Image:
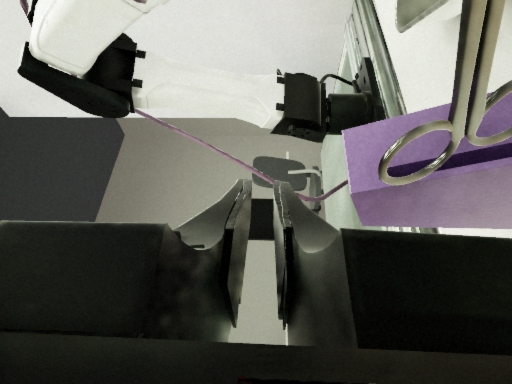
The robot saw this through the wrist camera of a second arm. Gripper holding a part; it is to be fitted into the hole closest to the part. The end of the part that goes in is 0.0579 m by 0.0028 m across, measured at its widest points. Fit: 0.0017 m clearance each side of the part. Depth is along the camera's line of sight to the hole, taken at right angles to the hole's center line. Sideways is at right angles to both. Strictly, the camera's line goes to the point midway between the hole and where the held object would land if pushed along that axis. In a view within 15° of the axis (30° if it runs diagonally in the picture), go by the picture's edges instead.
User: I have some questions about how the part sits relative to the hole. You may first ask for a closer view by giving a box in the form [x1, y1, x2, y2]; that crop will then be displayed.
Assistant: [222, 0, 512, 290]
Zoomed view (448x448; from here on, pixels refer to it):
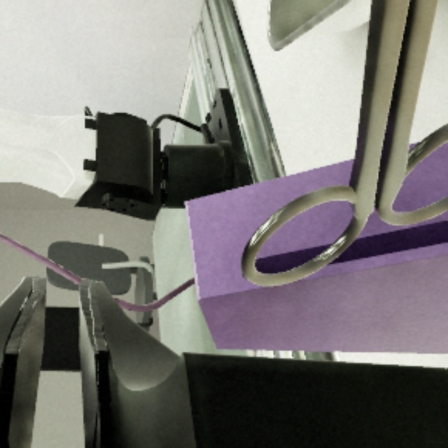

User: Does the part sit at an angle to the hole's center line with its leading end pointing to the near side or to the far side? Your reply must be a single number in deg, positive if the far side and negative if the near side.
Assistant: 3.0

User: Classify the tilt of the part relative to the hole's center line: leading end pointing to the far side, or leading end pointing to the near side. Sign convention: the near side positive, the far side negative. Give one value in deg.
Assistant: -3.0

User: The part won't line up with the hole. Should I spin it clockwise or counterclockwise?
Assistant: Spin it 17.8° clockwise.

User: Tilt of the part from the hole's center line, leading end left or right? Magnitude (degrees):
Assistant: left, 0.9°

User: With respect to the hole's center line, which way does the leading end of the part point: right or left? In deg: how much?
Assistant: left, 0.9°

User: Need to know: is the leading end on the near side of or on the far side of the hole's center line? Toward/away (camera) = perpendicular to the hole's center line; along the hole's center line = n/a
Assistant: near side

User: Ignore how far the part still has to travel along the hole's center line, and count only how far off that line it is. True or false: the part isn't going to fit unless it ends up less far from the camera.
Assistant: False

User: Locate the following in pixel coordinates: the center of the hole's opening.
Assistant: (369, 246)

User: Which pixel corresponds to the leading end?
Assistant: (366, 244)

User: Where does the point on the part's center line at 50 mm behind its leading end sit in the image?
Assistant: (392, 75)

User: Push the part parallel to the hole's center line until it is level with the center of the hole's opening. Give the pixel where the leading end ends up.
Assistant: (364, 264)

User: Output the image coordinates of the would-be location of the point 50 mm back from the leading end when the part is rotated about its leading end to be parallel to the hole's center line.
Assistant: (388, 64)
